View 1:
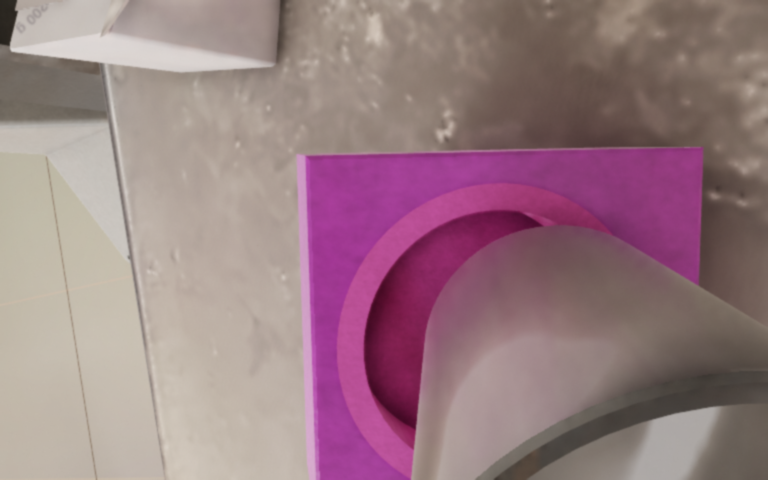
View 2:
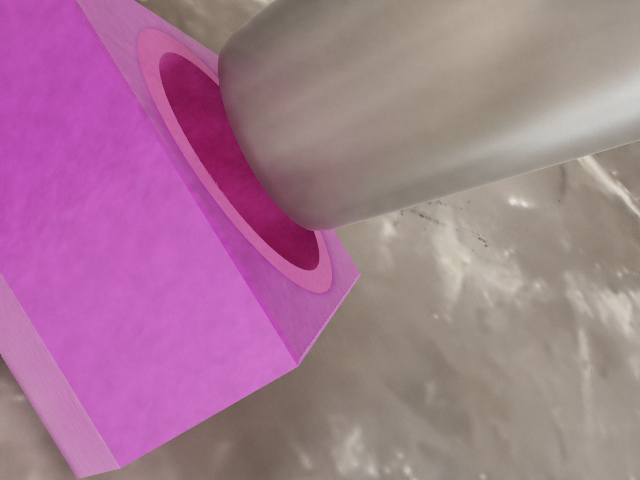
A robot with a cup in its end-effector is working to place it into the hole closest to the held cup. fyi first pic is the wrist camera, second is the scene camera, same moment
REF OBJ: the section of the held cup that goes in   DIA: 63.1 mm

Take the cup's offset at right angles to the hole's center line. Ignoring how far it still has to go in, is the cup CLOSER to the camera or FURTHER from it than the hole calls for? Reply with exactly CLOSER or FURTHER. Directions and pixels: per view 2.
FURTHER
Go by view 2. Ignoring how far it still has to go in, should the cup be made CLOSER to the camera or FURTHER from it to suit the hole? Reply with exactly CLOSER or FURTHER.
CLOSER
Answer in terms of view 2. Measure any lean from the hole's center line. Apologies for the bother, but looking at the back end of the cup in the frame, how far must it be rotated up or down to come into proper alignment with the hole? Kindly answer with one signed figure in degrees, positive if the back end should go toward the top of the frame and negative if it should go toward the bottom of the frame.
+8°
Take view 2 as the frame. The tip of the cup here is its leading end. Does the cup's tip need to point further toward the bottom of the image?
Yes
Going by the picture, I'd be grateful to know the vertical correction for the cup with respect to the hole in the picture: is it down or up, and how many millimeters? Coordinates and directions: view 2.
Down, 0.8 mm
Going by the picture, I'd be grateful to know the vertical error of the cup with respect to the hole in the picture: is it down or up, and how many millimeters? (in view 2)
Up, 0.8 mm
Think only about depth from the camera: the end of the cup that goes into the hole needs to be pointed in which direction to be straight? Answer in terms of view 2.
Toward the camera
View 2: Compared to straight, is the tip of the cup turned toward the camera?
No
